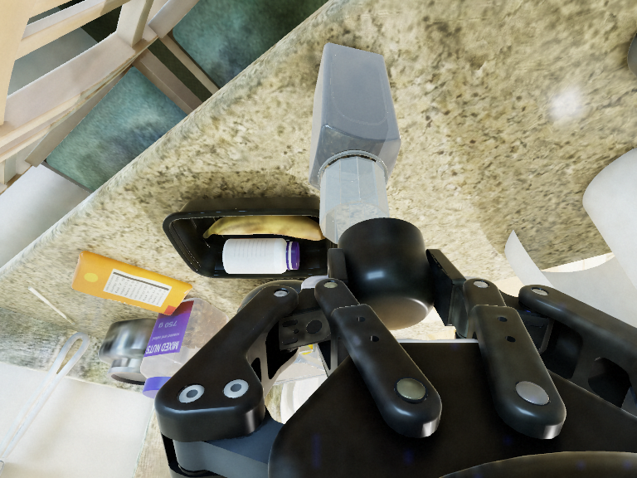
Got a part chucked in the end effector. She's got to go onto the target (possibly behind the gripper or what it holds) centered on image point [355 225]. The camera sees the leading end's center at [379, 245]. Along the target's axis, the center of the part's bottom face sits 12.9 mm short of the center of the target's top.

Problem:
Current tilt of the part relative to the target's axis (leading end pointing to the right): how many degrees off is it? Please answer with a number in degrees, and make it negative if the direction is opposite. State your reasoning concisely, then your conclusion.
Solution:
Leading end at [379, 245]
30 mm back along its center line: [384, 294]
If it were straight, that would be at [385, 294]
The difference has a component of 0.6 px to the left
At about 2.07 px/mm, that's 0.6 / 2.07 = 0.3 mm
Its rear end leans asin(0.3 / 30) = 1° that way, so its leading end points to the right
Answer: +1

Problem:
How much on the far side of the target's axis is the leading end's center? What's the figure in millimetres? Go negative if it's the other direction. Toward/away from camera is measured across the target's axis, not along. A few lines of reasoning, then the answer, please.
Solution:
Leading end at [379, 245], target at [355, 225]
Gap along the axis ≈ 12.9 mm
Pushed straight on, it lands at [377, 227]
Its miss has a component of 3.5 px further from the camera
Scale that way ≈ 1.11 px/mm
Offset = 3.5 / 1.11 = 3.2 mm
Answer: +3.2

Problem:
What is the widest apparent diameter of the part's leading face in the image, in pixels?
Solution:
86 px

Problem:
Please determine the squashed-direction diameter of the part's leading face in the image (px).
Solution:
51 px

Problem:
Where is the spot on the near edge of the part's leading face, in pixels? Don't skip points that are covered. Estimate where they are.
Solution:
[378, 217]

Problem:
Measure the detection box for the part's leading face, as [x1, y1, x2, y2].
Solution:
[337, 217, 423, 268]

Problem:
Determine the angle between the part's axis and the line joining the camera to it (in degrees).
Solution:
54°

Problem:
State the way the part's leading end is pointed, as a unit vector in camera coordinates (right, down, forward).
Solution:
[0.04, -0.79, 0.61]

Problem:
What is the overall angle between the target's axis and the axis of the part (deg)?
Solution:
1°
